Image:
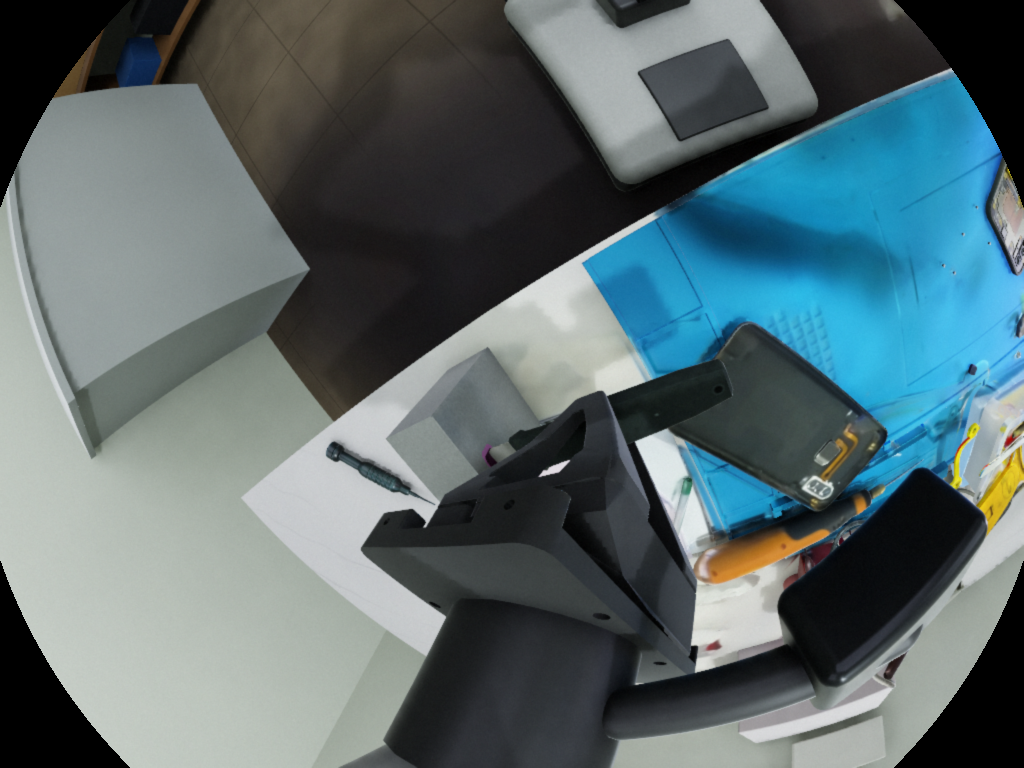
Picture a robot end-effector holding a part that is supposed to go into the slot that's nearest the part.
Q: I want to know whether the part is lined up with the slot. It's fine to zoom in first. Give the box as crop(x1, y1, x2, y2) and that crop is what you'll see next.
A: crop(410, 300, 670, 560)
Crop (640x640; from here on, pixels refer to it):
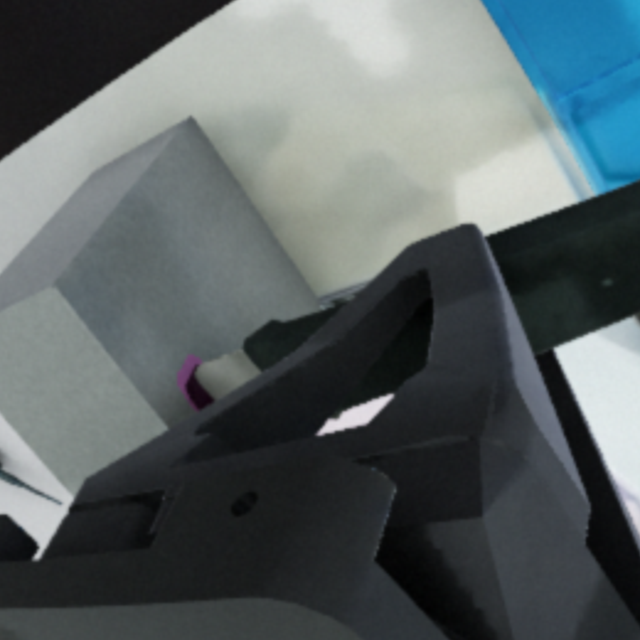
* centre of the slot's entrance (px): [226, 420]
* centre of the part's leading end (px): [216, 400]
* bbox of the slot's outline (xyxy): [182, 360, 266, 479]
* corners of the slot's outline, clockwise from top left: [197, 360], [266, 448], [254, 479], [182, 389]
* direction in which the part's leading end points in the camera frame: [-0.79, 0.37, 0.49]
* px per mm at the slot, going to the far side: 2.6
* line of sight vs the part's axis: 54°
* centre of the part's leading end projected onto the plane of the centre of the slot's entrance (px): [208, 403]
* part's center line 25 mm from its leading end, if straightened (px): [314, 366]

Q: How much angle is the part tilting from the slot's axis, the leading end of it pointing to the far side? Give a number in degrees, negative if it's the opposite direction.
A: +1

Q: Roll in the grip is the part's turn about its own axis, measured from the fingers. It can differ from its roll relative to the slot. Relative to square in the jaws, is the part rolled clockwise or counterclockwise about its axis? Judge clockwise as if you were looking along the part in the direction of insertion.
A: counterclockwise

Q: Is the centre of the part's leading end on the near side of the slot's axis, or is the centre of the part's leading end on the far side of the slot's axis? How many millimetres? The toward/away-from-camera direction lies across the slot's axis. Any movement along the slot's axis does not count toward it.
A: 4 mm to the near side

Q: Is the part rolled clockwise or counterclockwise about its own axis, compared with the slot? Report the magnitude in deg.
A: 10° counterclockwise

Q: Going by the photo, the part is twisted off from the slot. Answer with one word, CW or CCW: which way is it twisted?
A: CCW

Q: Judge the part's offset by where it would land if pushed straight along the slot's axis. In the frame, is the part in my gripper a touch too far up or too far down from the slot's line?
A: up

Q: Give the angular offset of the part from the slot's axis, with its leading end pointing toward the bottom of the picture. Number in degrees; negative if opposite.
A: -1

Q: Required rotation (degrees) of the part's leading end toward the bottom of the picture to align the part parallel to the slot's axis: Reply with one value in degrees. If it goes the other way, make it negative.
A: +1
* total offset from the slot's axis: 6 mm
